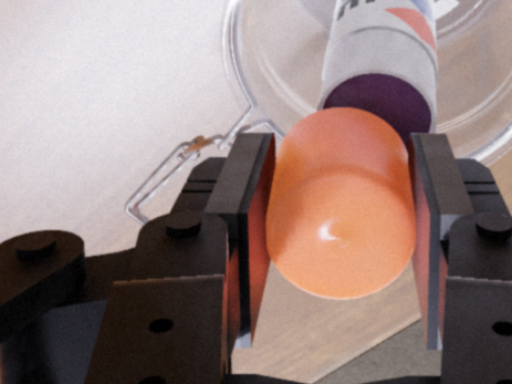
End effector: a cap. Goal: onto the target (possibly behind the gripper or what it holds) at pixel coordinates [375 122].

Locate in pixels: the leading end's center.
[342, 168]
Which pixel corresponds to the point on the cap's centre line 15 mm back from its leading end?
[341, 207]
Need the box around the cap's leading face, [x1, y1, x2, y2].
[276, 107, 409, 226]
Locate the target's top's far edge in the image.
[370, 172]
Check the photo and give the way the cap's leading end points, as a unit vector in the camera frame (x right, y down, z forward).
[0.01, -0.30, 0.96]
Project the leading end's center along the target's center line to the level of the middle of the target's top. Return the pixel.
[345, 148]
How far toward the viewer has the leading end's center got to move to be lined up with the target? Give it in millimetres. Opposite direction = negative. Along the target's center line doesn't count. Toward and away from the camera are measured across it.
7.2
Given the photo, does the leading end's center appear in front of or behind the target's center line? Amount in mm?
7.2 mm behind
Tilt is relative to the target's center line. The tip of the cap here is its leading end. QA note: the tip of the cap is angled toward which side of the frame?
Left
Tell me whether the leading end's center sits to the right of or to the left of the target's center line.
Left
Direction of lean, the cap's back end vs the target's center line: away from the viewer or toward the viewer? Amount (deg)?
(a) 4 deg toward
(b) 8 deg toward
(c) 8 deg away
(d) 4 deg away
b
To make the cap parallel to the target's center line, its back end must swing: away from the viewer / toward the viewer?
Away
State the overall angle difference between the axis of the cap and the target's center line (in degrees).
8
